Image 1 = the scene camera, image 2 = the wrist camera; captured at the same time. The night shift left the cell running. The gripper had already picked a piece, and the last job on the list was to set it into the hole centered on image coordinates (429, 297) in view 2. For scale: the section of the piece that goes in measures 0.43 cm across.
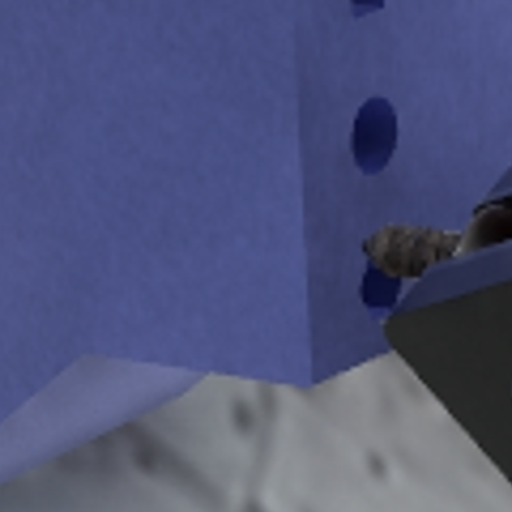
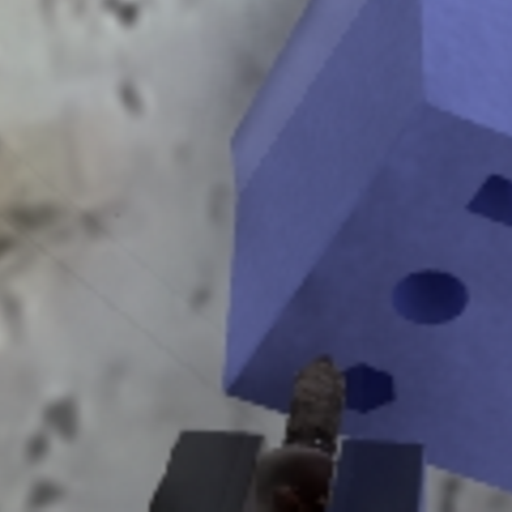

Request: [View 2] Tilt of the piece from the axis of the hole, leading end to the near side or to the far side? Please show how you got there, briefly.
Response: If it were straight, the piece would be seen about 49° from end-on
It's seen about 43° from end-on
Its tail end leans 49 - 43 = 6° to the near side, so its leading end points to the far side
Answer: Far side
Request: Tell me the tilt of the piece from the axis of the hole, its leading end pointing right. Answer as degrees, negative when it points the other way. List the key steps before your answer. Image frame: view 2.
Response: Leading end at (323, 358)
10 mm back along its center line: (307, 449)
If it were straight, that would be at (321, 461)
The difference has a component of 13.8 px left
At about 12.7 px/mm, that's 13.8 / 12.7 = 1.1 mm
Its tail end leans asin(1.1 / 10) = 6° that way, so its leading end points right
Answer: +6
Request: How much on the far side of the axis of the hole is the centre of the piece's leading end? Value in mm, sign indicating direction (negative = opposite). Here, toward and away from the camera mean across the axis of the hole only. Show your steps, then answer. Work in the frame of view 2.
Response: View 2: leading end at (323, 358), hole at (429, 297)
View 1: leading end at (365, 246), hole at (374, 135)
Let g be the gap along the axis, d the offset away from view 2's camera, and s the offset to the right in view 2
s ≈ -8.9 mm
In view 2 it looks 4.6 mm out along the axis: 0.74 g + 0.67 d + 0.02 s = 4.6
In view 1 it looks 9.0 mm across the axis (down is positive): 0.7 d - 0.71 s = 9.0
Solving: g = 3.0 mm, d = 3.8 mm
Answer: +3.8
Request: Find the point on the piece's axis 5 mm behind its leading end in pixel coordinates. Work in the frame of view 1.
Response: (410, 252)
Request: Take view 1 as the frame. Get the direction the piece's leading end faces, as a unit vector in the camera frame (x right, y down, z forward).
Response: [-0.71, -0.10, 0.69]
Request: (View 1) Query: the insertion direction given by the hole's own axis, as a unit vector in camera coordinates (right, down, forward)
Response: [-0.81, -0.12, 0.57]
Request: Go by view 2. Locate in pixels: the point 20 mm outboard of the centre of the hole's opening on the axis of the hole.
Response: (438, 507)
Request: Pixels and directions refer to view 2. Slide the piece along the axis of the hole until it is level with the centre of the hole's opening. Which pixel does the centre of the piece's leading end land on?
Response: (324, 329)
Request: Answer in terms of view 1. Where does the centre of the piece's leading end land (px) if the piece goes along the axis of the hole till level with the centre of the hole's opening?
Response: (335, 241)
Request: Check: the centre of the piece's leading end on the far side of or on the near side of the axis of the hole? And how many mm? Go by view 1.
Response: 3.5 mm to the near side
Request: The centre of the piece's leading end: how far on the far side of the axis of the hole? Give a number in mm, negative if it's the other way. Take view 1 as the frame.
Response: -3.5
